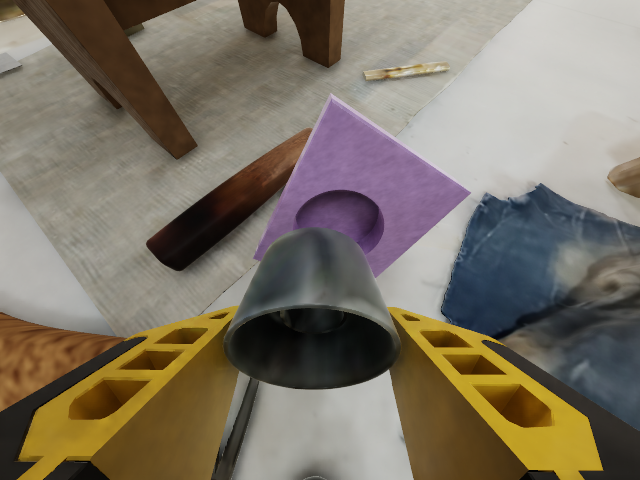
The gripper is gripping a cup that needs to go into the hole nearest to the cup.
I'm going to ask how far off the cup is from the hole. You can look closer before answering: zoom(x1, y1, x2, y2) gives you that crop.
zoom(120, 100, 430, 410)
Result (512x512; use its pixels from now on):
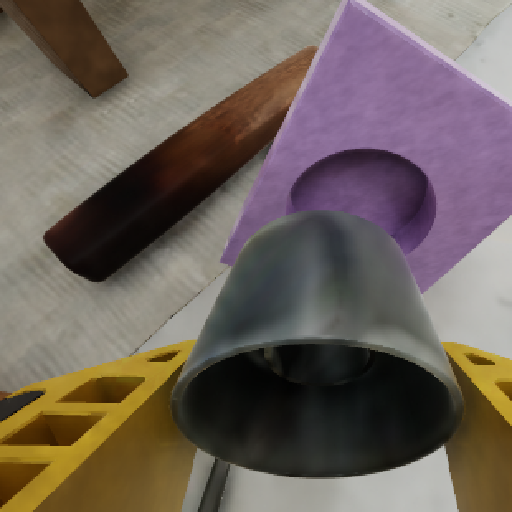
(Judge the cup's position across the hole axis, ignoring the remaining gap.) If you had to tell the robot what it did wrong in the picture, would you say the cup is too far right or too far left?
I'd say it's too far left.
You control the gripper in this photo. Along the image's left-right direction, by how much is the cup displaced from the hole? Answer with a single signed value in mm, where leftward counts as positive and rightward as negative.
+13.7 mm
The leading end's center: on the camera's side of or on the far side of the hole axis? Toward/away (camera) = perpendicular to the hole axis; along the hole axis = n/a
camera's side
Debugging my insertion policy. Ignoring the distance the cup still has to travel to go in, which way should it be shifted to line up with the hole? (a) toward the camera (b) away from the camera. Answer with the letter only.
b
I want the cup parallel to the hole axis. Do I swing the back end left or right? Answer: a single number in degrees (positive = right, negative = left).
0
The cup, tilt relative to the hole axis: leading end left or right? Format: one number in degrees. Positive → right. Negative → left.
0
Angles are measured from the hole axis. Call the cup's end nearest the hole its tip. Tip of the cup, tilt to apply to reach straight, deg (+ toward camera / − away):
3°
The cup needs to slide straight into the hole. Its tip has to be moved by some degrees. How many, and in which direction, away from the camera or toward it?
3 degrees, toward the camera.
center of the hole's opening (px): (360, 217)
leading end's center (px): (322, 277)
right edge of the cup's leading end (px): (405, 274)
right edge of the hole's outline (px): (435, 214)
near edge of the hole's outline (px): (360, 148)
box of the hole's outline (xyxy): [285, 148, 436, 269]
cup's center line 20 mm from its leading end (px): (320, 331)
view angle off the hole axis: 38 degrees
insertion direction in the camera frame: [0.01, -0.64, 0.77]
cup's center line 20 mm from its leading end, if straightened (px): (320, 333)
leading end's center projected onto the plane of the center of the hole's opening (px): (324, 210)
